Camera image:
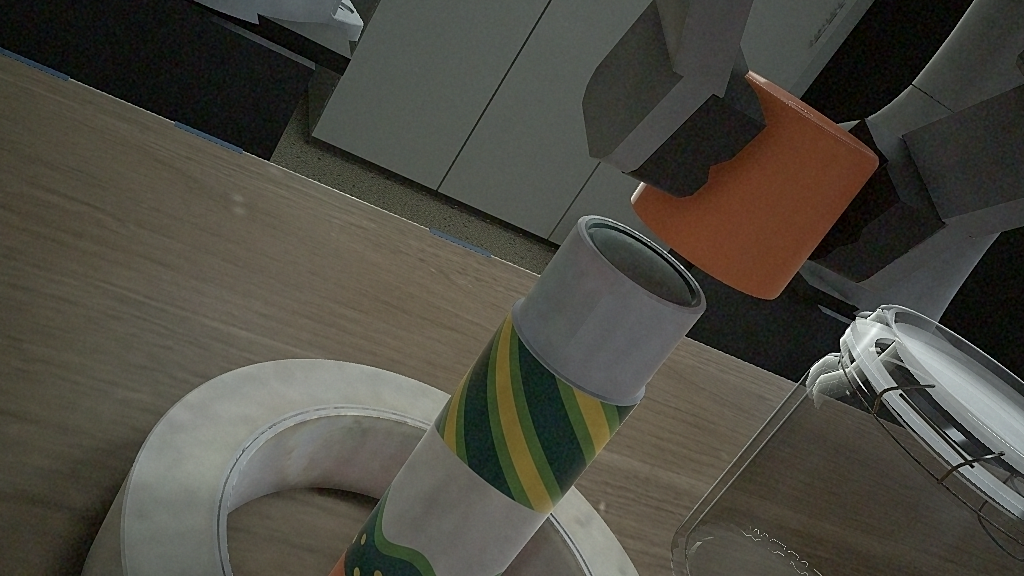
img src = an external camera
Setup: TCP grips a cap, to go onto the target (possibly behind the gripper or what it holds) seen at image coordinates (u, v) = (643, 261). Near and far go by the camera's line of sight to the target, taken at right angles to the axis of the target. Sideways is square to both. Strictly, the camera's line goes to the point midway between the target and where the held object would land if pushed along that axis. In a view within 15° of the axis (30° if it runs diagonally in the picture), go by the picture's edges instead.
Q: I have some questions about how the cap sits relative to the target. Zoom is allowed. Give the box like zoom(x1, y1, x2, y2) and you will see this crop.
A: zoom(460, 140, 870, 550)
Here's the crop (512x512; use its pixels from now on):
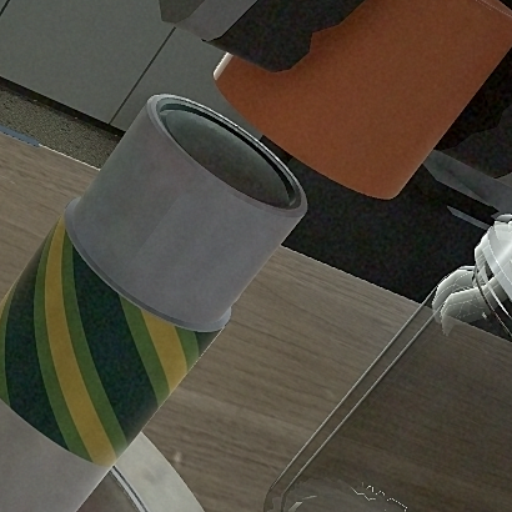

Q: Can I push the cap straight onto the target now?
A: No. Move the cap 5.9 mm left and 1.5 mm away from the camera. Then slide it straight on.
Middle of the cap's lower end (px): (304, 131)
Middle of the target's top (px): (229, 151)
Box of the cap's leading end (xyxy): [212, 68, 397, 199]
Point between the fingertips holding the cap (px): (331, 81)
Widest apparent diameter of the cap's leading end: 221 px
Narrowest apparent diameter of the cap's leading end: 51 px
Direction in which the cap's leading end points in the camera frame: [-0.50, 0.78, 0.38]
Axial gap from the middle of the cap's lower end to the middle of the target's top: 8.2 mm
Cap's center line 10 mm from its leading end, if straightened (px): (355, 65)
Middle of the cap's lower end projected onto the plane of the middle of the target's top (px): (265, 182)
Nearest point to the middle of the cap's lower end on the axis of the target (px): (267, 100)
